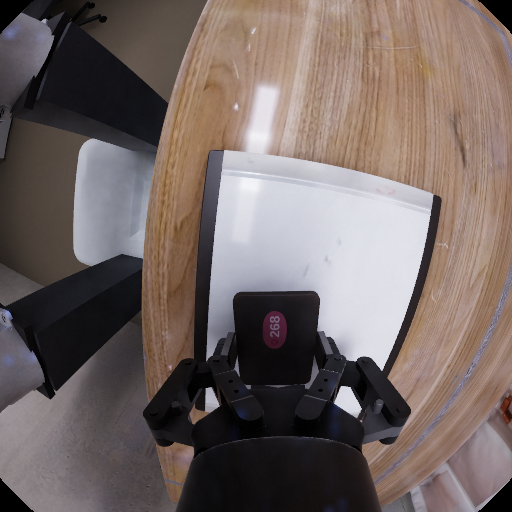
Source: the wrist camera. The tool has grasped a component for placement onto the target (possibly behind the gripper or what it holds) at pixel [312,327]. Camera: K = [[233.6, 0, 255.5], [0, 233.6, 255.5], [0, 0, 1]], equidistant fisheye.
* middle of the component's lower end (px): (276, 342)
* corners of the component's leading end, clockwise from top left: (232, 290), (319, 289), (309, 379), (241, 380)
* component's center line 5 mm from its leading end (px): (276, 346)
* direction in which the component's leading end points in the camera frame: [0.05, -0.28, 0.96]
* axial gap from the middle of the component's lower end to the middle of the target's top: 16.1 mm
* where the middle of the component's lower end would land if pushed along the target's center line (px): (275, 332)

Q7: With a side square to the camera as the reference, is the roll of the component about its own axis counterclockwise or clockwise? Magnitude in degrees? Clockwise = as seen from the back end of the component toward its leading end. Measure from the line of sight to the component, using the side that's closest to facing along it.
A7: 2 degrees clockwise

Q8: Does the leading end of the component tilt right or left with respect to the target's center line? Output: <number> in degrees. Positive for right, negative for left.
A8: 1

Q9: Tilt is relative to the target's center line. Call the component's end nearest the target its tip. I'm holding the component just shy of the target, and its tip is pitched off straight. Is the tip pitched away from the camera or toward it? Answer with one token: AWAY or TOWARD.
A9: TOWARD

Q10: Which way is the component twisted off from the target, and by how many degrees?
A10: Counterclockwise, 9°

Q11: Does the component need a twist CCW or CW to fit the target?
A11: It needs a 9° twist CW.
